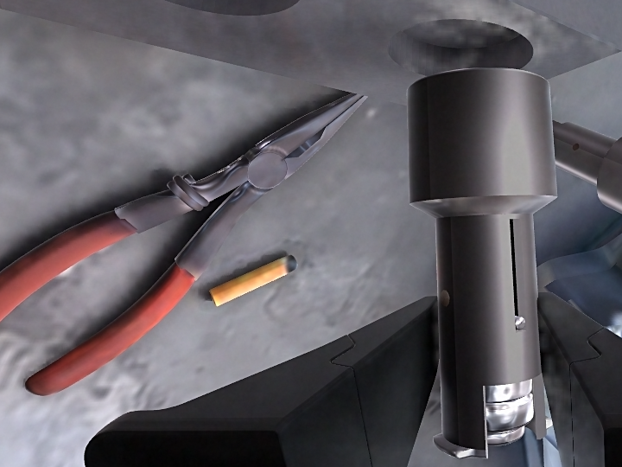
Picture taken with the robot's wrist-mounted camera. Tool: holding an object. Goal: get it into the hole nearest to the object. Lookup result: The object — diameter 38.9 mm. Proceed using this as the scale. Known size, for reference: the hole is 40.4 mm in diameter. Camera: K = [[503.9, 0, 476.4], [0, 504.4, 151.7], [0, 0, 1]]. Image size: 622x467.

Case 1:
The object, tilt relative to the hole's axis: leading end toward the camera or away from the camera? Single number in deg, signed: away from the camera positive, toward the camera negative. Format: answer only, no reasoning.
-4

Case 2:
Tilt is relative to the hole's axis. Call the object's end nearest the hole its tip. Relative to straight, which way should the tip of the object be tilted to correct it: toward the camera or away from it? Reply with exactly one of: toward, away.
away

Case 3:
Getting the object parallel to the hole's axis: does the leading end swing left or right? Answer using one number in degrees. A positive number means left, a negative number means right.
-4

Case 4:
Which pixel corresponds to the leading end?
[478, 89]

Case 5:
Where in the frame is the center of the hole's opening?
[460, 54]

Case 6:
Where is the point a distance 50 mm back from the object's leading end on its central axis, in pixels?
[486, 276]

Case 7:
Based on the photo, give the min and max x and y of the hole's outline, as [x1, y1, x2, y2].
[387, 19, 533, 80]

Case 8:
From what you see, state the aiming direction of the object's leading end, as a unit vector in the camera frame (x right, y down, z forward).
[-0.05, -0.99, 0.16]

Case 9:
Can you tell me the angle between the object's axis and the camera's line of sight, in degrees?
74°

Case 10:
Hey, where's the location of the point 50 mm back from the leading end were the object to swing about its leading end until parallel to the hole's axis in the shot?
[475, 277]

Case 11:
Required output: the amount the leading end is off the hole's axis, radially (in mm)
5.0 mm

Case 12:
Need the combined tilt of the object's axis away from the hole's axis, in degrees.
5°
